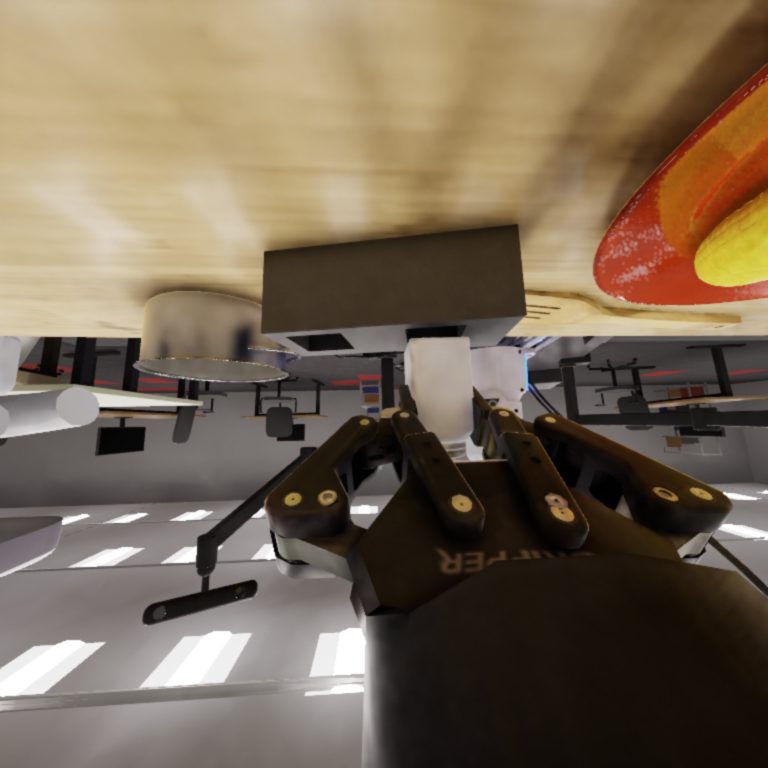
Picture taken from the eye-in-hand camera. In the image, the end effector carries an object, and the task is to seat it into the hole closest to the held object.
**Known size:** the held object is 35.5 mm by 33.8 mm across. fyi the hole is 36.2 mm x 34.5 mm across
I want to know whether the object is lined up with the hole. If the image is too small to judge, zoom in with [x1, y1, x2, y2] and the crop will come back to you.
[340, 290, 510, 460]
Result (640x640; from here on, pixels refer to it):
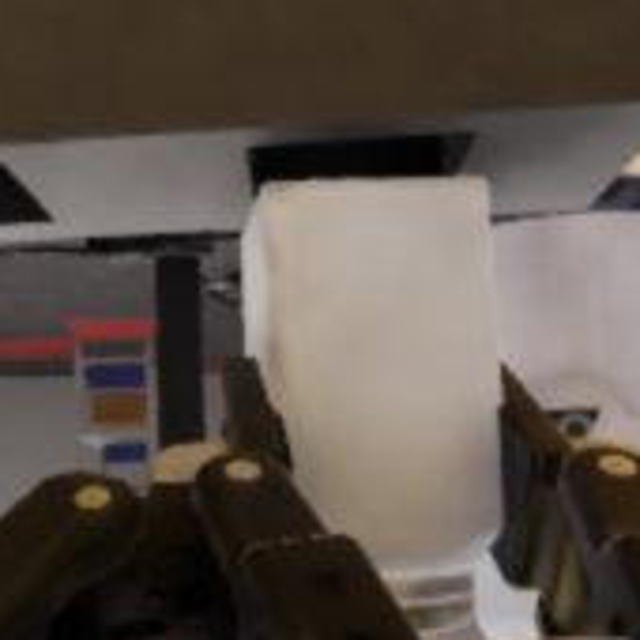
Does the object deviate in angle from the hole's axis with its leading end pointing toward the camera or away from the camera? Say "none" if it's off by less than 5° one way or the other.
none
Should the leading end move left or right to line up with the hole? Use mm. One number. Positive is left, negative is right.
-1
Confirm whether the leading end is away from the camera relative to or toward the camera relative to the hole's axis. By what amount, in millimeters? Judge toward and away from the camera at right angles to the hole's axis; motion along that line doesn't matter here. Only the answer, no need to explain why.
toward, 2 mm
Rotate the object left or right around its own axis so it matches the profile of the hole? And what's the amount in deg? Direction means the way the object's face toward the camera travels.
left, 8.1°
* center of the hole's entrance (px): (353, 175)
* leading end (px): (351, 208)
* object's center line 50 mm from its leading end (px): (368, 514)
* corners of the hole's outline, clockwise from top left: (244, 146), (478, 131), (444, 199), (254, 210)
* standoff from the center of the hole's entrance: 6 mm
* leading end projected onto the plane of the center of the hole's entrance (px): (349, 172)
